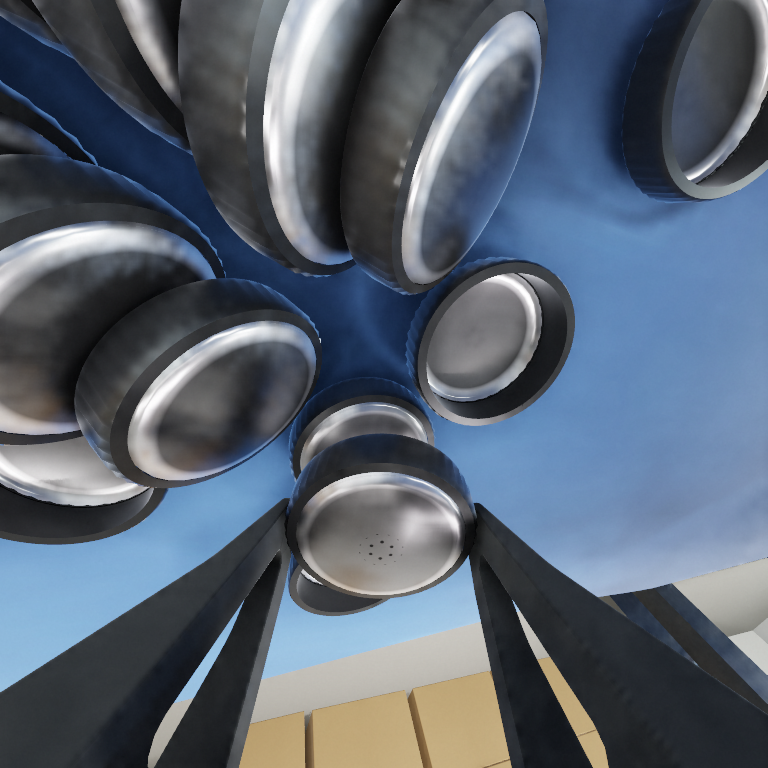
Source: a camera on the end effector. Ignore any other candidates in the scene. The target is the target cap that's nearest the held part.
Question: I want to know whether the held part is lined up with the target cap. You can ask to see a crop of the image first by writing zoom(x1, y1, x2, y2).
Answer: zoom(250, 320, 540, 610)
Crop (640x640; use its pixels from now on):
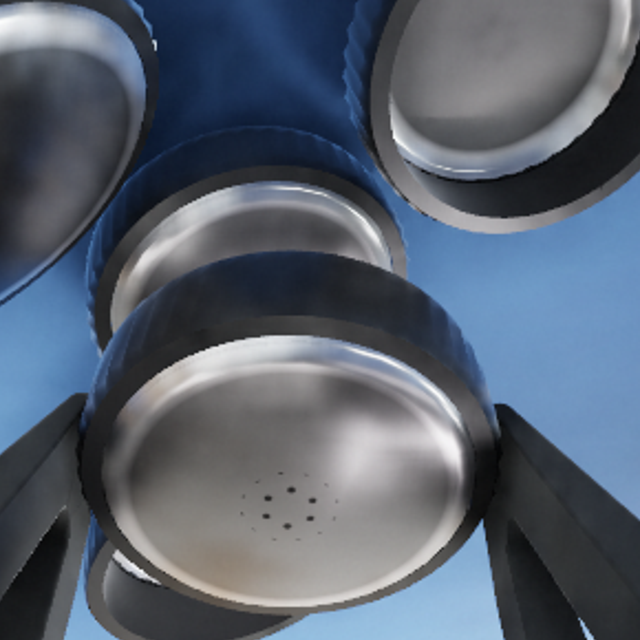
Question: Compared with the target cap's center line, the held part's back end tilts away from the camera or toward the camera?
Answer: toward
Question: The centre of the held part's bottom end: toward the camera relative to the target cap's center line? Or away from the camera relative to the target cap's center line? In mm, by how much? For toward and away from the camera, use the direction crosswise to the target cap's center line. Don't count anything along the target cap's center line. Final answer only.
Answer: 3.2 mm away
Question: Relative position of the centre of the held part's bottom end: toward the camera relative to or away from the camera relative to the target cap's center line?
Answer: away
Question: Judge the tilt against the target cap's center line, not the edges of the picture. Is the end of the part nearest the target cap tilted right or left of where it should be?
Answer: right
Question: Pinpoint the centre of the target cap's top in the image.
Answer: (262, 318)
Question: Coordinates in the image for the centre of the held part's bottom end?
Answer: (289, 410)
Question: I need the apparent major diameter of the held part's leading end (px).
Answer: 386
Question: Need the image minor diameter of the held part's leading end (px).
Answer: 293
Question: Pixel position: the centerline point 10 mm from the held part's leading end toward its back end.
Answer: (289, 466)
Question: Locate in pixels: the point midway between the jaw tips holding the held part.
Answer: (290, 430)
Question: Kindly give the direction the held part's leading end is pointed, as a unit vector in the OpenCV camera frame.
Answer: [-0.01, -0.40, 0.92]
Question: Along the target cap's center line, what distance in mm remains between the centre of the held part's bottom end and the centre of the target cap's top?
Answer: 17.2 mm
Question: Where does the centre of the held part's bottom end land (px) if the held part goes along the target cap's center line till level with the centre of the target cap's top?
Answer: (265, 332)
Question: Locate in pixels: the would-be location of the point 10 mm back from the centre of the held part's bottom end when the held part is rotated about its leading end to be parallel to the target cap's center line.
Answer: (306, 467)
